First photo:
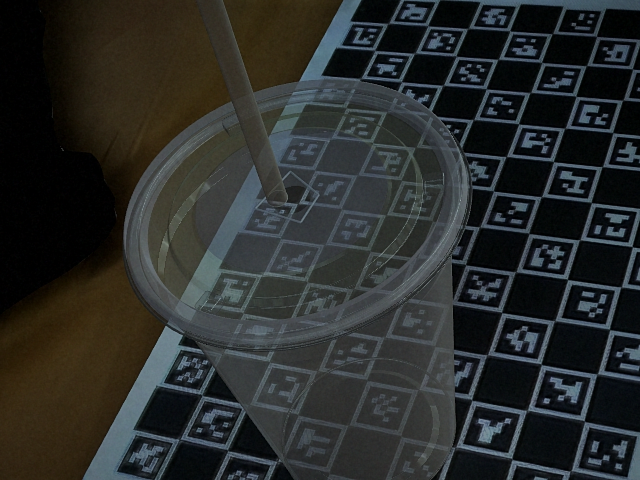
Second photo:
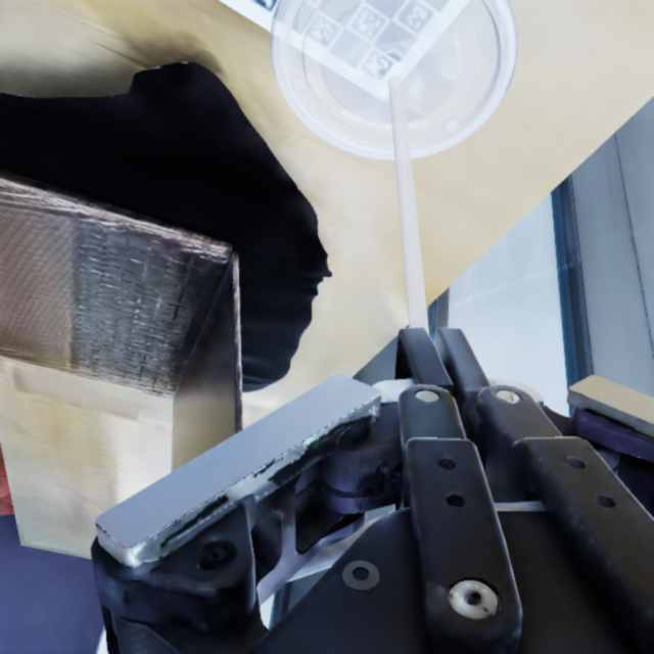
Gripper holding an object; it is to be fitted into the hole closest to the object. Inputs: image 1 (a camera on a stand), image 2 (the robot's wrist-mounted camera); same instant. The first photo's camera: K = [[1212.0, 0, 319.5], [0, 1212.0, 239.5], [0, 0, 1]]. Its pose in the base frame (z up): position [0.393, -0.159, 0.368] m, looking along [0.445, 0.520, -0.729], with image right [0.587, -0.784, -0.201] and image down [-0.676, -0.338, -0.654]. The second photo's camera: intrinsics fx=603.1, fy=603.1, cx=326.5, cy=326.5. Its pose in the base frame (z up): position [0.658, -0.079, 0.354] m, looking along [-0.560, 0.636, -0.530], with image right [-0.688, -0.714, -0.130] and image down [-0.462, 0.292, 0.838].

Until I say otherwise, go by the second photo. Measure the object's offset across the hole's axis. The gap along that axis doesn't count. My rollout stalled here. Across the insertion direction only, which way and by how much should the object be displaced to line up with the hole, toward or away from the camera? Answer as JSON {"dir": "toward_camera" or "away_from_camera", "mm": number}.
{"dir": "toward_camera", "mm": 2.3}

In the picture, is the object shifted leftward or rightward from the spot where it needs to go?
It's shifted rightward.

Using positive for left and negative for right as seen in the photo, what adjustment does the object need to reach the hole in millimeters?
+4.2 mm

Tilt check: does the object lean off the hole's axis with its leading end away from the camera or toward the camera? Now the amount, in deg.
0 degrees

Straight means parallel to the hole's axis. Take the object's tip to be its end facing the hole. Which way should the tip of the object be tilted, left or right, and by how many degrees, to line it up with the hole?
Right, 7 degrees
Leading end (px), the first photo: (277, 198)
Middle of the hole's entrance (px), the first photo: (286, 196)
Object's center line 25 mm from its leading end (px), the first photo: (258, 142)
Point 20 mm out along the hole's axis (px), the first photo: (270, 146)
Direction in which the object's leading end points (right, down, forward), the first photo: [0.17, 0.56, 0.81]
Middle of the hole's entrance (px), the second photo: (386, 69)
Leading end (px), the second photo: (395, 81)
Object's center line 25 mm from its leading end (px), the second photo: (399, 120)
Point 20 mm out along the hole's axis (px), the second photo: (383, 99)
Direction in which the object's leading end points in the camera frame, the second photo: [0.00, -0.84, 0.54]
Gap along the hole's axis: 4.2 mm
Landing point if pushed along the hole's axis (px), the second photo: (396, 75)
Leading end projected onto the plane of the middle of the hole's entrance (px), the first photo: (280, 208)
